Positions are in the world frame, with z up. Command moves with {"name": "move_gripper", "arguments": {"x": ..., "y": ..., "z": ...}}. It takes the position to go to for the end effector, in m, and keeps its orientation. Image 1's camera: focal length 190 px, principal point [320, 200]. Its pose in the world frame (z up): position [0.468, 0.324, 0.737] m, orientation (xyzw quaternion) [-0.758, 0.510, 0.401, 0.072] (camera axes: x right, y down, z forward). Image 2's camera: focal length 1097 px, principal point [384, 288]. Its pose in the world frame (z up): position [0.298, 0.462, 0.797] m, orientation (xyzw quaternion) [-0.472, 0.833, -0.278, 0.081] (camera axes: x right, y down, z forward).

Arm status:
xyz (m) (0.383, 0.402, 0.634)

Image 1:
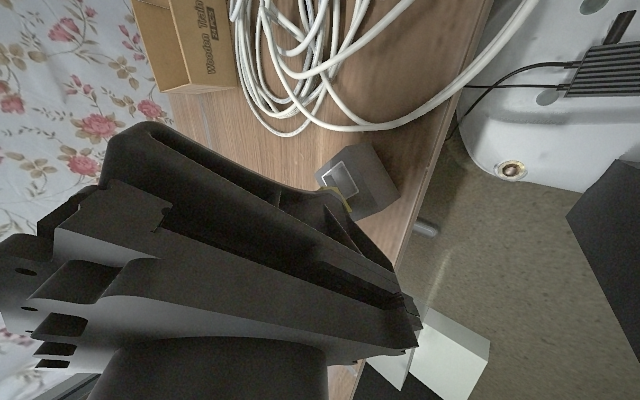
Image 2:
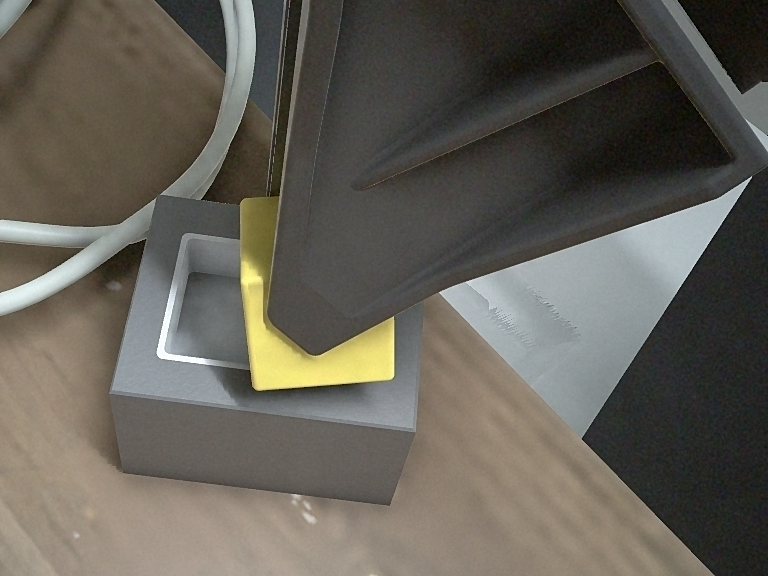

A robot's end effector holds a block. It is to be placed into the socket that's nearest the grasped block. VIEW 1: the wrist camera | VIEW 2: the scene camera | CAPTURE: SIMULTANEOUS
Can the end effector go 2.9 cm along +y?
{"name": "move_gripper", "arguments": {"x": 0.383, "y": 0.431, "z": 0.634}}
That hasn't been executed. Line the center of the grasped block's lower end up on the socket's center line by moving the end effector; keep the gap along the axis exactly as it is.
{"name": "move_gripper", "arguments": {"x": 0.401, "y": 0.407, "z": 0.634}}
